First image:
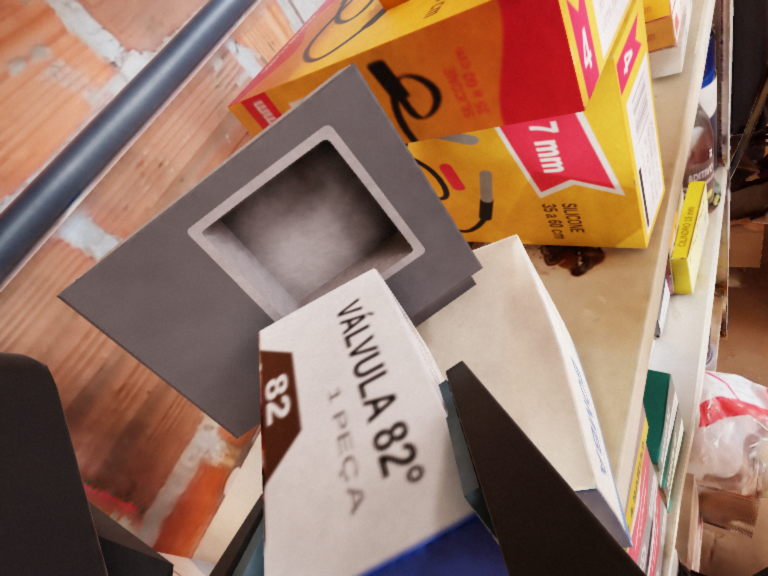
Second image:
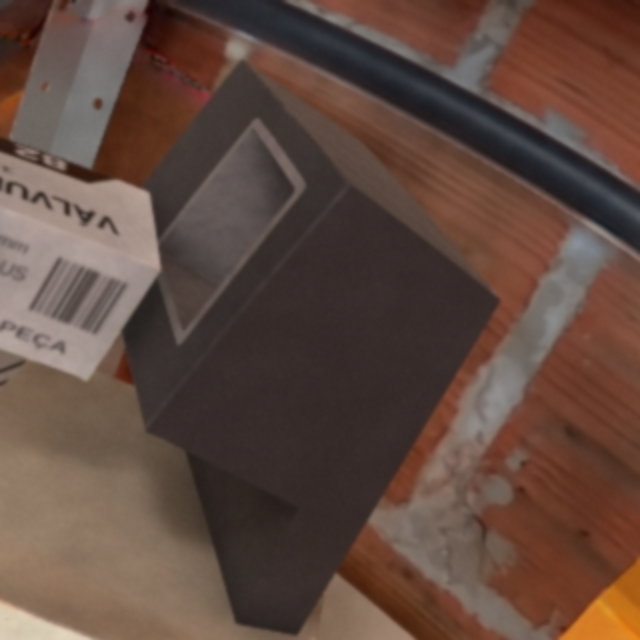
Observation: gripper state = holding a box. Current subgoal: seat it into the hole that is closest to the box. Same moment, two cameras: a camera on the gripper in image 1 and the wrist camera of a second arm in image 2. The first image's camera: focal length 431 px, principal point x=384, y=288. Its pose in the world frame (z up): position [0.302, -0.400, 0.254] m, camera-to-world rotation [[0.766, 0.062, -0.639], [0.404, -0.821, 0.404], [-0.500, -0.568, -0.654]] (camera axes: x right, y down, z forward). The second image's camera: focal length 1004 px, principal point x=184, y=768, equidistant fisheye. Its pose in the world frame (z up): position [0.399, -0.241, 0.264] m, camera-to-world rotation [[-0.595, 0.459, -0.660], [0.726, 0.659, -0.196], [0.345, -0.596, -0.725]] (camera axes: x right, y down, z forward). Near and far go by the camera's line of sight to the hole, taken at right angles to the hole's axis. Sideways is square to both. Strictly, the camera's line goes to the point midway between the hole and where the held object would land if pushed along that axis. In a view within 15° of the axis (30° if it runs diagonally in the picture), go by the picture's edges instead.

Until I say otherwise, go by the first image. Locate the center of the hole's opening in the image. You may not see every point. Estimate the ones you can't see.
x=313, y=241

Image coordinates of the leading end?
x=348, y=340

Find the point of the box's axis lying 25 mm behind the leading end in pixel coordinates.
x=365, y=401

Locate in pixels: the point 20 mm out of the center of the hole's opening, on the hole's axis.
x=315, y=269

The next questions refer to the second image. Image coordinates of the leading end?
x=119, y=284

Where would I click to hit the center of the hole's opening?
x=219, y=223

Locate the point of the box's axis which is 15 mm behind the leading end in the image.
x=61, y=261

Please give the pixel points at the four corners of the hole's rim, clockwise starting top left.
x=253, y=127, x=299, y=191, x=183, y=332, x=155, y=250

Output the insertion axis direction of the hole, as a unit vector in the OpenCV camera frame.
[0.80, 0.23, 0.55]

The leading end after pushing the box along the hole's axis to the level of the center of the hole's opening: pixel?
x=142, y=296

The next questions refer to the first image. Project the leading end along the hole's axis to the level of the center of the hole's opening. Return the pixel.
x=346, y=329

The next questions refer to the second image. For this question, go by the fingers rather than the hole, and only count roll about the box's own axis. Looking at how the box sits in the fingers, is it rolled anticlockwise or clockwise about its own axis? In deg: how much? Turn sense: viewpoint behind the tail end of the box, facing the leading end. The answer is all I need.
7 deg clockwise

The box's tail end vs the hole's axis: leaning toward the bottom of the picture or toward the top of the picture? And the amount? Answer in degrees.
5 deg down

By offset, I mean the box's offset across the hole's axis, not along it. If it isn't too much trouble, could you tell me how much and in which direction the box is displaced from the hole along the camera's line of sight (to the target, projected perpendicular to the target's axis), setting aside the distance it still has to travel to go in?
16.7 mm away from the camera

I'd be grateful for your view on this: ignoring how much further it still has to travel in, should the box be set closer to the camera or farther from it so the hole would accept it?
closer

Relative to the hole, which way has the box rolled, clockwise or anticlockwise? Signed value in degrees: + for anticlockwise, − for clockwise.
-7

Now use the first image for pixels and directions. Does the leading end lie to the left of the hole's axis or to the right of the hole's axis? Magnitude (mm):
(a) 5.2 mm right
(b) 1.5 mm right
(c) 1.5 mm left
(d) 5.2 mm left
a

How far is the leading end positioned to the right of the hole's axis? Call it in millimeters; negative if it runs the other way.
5.2

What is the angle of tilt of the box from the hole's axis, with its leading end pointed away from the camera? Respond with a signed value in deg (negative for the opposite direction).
-5

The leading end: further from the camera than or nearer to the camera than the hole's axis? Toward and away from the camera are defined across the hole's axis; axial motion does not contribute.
further
